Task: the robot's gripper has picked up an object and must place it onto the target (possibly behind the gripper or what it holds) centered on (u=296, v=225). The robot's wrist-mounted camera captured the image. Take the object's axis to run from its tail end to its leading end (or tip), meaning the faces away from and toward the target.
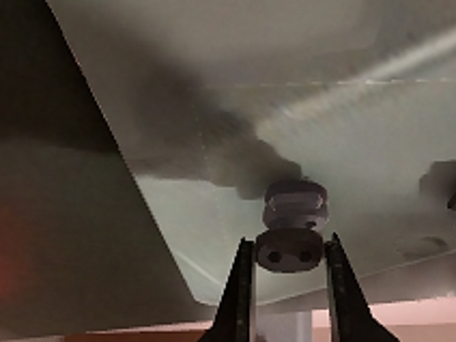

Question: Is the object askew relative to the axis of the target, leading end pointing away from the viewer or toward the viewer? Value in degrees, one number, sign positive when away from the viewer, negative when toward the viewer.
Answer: +28

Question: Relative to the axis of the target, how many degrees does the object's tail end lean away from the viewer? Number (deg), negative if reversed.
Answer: -28
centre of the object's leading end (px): [289, 242]
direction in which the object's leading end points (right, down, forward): [-0.02, -0.37, 0.93]
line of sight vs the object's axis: 35°
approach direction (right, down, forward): [-0.05, -0.76, 0.64]
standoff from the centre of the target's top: 6.3 mm
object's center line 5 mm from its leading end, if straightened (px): [290, 257]
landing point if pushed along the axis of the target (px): [287, 225]
